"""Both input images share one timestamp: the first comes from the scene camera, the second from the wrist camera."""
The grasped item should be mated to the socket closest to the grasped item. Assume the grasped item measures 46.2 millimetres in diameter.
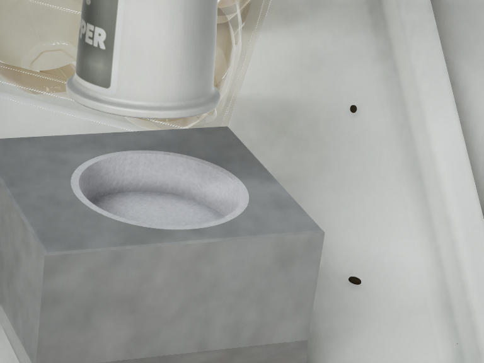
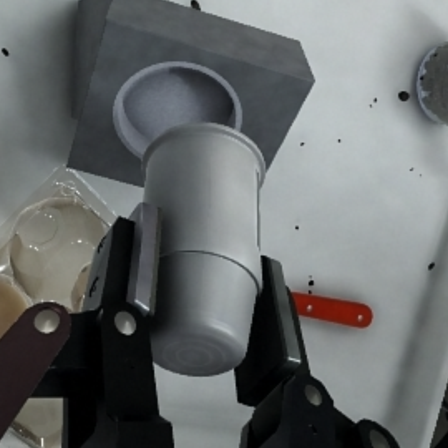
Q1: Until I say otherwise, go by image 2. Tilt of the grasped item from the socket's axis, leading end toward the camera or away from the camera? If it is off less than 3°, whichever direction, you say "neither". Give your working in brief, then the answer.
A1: If it were straight, the grasped item would be seen about 39° from end-on
It's seen about 45° from end-on
Its tail end leans 45 - 39 = 6° away from the camera, so its leading end points toward the camera
Answer: toward
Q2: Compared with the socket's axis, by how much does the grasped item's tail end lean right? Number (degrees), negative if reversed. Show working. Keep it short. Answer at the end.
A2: Leading end at [202, 167]
50 mm back along its center line: [196, 286]
If it were straight, that would be at [204, 276]
The difference has a component of 8.2 px left
At about 3.39 px/mm, that's 8.2 / 3.39 = 2.4 mm
Its tail end leans asin(2.4 / 50) = 3° that way, so its leading end points right
Answer: -3
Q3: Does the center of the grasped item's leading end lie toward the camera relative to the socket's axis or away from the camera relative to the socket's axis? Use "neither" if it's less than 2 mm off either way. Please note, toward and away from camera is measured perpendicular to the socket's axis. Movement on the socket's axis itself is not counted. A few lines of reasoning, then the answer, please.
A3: Image 2: leading end at [202, 167], socket at [176, 118]
Image 1: leading end at [142, 97], socket at [160, 188]
Let g be the gap along the axis, d the offset away from image 2's camera, and s the offset to the right in image 2
s ≈ 10.7 mm
In image 2 it looks 17.8 mm out along the axis: 0.56 g + 0.83 d - 0.04 s = 17.8
In image 1 it looks 26.5 mm out along the axis: 0.9 g + 0.33 d - 0.28 s = 26.5
Solving: g = 32.8 mm, d = -0.2 mm
Answer: neither
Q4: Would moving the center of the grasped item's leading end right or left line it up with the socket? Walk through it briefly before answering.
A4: Leading end at [202, 167], socket at [176, 118]
Gap along the axis ≈ 32.7 mm
Pushed straight in, it lands at [201, 119]
Its miss has a component of 24.9 px right
Scale that way ≈ 2.33 px/mm
Offset = 24.9 / 2.33 = 10.7 mm
Answer: left
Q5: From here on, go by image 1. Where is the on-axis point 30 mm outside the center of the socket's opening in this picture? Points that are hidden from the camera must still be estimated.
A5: [170, 99]
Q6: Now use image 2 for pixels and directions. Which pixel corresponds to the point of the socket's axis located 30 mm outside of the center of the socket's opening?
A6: [174, 162]
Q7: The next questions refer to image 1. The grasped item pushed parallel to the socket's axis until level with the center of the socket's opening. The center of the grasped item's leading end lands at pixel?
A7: [132, 194]
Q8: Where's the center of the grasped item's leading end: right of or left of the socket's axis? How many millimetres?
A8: left, 8.2 mm
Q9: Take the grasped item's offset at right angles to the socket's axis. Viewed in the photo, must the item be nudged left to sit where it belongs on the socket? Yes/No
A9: No
